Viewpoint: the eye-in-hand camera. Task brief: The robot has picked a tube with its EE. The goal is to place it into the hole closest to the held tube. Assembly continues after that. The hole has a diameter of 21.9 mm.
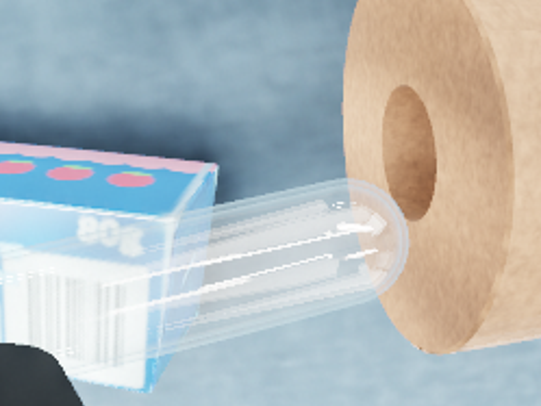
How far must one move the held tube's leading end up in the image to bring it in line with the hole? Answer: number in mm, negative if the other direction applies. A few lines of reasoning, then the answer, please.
Leading end at (399, 228), hole at (407, 153)
Gap along the axis ≈ 1.1 mm
Pushed straight in, it lands at (406, 227)
Its miss has a component of 74.1 px down in the image
Scale that way ≈ 6.21 px/mm
Offset = 74.1 / 6.21 = 11.9 mm
Final answer: 11.9

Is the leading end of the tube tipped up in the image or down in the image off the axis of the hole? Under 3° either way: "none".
Up

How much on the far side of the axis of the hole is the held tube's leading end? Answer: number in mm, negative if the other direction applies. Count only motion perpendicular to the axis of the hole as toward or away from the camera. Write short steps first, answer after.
Leading end at (399, 228), hole at (407, 153)
Gap along the axis ≈ 1.1 mm
Pushed straight in, it lands at (406, 227)
Its miss has a component of 8.3 px away from the camera
Scale that way ≈ 2.38 px/mm
Offset = 8.3 / 2.38 = 3.5 mm
Final answer: 3.5

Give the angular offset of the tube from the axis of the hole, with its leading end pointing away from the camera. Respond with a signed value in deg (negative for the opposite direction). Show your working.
If it were straight, the tube would be seen about 68° from end-on
It's seen about 62° from end-on
Its tail end leans 68 - 62 = 6° towards the camera, so its leading end points away from the camera
Final answer: 6
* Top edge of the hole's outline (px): (398, 85)
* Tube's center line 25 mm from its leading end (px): (259, 262)
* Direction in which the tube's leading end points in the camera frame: [0.97, -0.21, 0.13]
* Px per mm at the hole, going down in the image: 6.3
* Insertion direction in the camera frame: [0.99, -0.10, 0.02]
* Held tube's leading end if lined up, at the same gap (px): (400, 153)
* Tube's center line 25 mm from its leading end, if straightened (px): (252, 244)
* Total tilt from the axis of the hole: 9°
